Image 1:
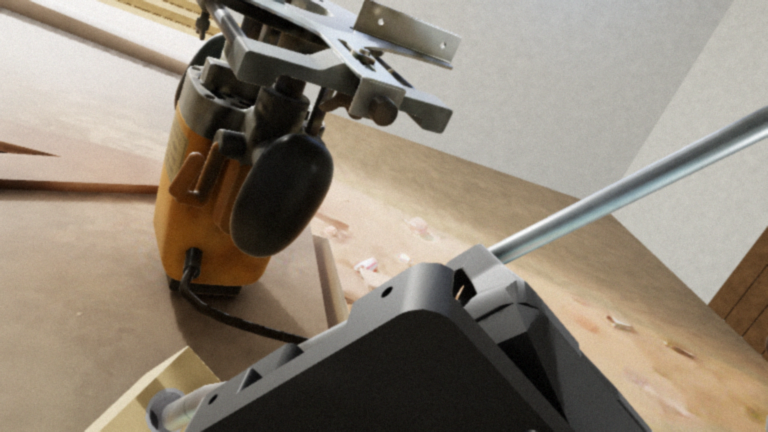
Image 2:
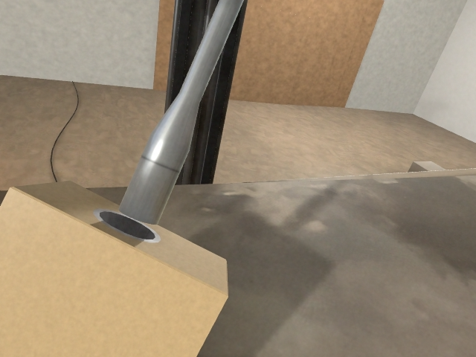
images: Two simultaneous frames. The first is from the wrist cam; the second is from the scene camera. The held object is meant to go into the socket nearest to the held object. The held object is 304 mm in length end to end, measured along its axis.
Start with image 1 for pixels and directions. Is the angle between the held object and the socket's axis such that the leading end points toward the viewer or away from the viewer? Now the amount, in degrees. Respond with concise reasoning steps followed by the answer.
If it were straight, the held object would be seen about 27° from end-on
It's seen about 34° from end-on
Its rear end leans 34 - 27 = 7° away from the viewer, so its leading end points toward the viewer
Answer: 7° toward
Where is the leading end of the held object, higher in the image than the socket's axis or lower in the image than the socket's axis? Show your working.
Leading end at (173, 416), socket at (168, 411)
Gap along the axis ≈ 3.4 mm
Pushed straight in, it lands at (170, 418)
Its miss has a component of 6.9 px toward the bottom of the picture
Scale that way ≈ 1.98 px/mm
Offset = 6.9 / 1.98 = 3.5 mm
Answer: lower
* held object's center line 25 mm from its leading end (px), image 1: (202, 402)
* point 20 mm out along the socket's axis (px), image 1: (186, 402)
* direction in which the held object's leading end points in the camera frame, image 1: [-0.73, 0.46, 0.52]
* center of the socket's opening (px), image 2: (128, 225)
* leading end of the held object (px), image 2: (138, 217)
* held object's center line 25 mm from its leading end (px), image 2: (163, 154)
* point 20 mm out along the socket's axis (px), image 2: (153, 175)
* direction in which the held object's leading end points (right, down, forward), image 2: [-0.37, 0.93, -0.02]
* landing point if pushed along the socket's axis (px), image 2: (134, 225)
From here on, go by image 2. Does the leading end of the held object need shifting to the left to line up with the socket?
yes
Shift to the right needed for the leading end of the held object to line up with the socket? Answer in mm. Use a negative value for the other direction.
-1.8
